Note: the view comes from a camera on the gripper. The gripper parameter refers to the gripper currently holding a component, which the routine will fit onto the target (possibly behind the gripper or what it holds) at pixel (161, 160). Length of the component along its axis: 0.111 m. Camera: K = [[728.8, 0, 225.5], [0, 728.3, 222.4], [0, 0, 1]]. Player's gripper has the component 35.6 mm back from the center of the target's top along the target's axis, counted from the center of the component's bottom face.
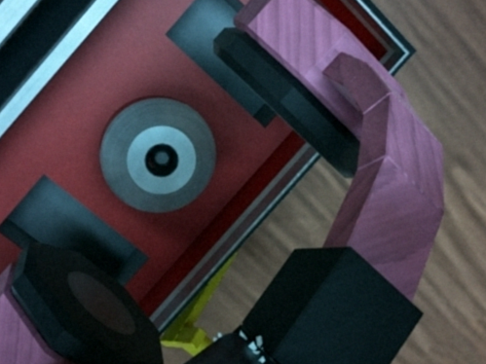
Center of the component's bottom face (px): [179, 184]
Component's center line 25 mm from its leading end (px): [189, 215]
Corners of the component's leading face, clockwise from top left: [290, 6], [344, 63], [80, 342], [20, 300]
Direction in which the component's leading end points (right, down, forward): [-0.16, -0.35, 0.92]
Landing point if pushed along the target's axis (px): [162, 159]
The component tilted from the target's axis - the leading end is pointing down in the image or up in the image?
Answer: Up
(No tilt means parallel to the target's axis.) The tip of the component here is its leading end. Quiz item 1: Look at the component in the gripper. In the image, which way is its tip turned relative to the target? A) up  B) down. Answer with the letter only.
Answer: A
